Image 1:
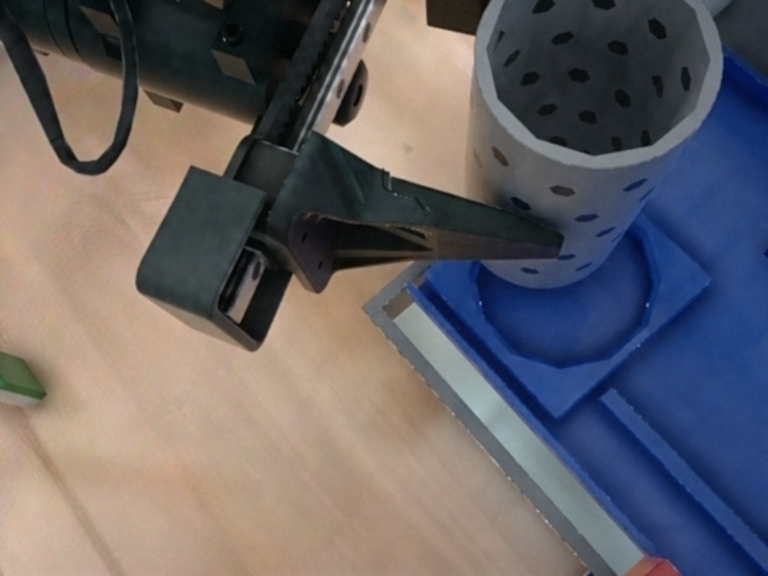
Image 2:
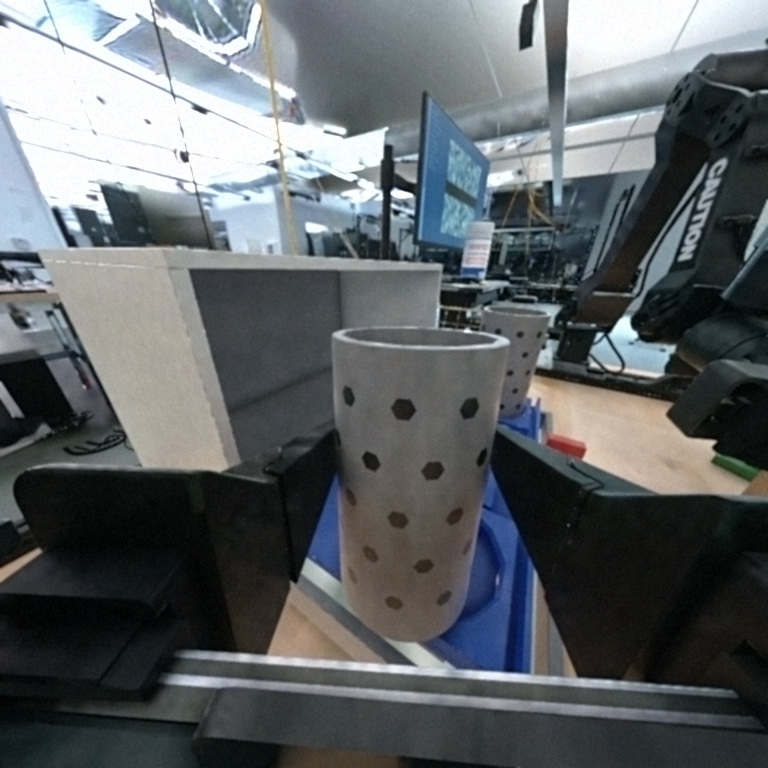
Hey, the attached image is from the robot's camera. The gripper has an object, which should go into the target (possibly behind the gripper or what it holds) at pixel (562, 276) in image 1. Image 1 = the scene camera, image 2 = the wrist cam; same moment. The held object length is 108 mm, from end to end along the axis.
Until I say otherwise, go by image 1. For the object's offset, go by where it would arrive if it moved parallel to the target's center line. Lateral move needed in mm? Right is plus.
8.5 mm

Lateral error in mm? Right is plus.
-8.5 mm

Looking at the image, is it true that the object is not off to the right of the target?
Yes

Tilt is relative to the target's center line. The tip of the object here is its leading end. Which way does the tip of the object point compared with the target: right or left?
Left

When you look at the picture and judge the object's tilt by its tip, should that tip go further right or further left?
The tip should go further right.

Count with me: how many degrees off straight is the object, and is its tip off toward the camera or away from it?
2 degrees, away from the camera.

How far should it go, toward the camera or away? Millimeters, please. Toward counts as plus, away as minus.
+22.8 mm

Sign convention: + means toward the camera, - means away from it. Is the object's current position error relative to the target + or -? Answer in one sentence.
The error is -.

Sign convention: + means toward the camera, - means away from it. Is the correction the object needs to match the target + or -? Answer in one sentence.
The correction is +.
